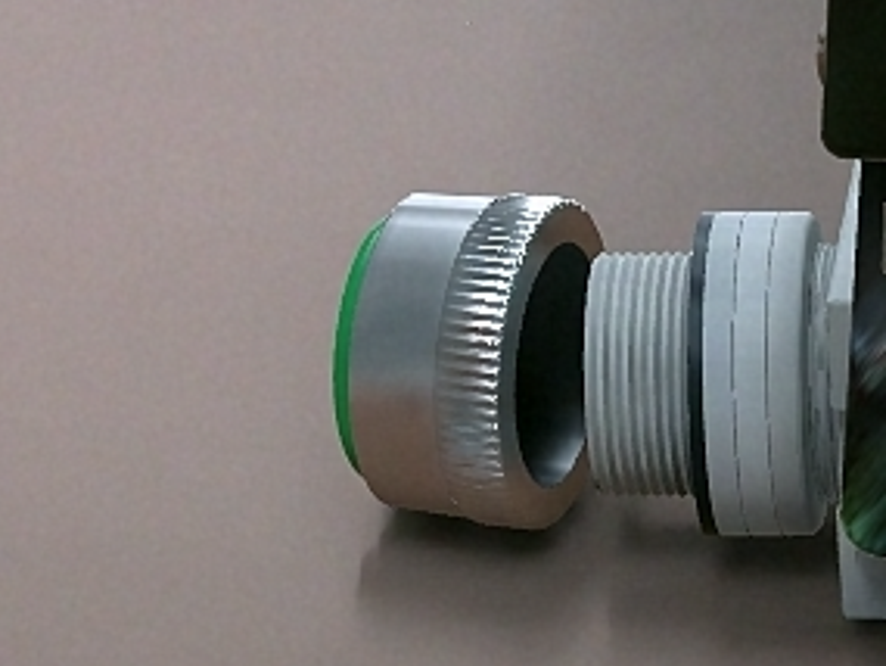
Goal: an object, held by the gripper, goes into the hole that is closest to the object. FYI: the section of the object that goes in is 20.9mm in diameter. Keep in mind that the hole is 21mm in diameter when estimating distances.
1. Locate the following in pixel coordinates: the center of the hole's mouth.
(558, 364)

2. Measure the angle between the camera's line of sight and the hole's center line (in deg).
70

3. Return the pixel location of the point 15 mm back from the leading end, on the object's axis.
(774, 373)

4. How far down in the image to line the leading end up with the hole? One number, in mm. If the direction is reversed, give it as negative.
-0.5

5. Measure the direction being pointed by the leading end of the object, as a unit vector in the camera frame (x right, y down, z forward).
[-0.98, 0.02, 0.22]

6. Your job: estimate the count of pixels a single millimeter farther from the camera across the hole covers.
3.9

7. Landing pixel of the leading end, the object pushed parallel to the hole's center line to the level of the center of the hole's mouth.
(551, 369)

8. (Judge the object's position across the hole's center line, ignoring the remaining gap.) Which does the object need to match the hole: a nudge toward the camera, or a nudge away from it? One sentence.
It needs a nudge away from the camera.

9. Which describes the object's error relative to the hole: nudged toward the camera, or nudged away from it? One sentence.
It's nudged toward the camera.

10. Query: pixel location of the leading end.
(598, 374)

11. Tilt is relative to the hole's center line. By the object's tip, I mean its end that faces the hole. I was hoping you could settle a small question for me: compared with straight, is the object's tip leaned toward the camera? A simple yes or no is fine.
Yes

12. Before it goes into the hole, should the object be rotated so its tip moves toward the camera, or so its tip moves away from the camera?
It should be rotated so its tip moves away from the camera.
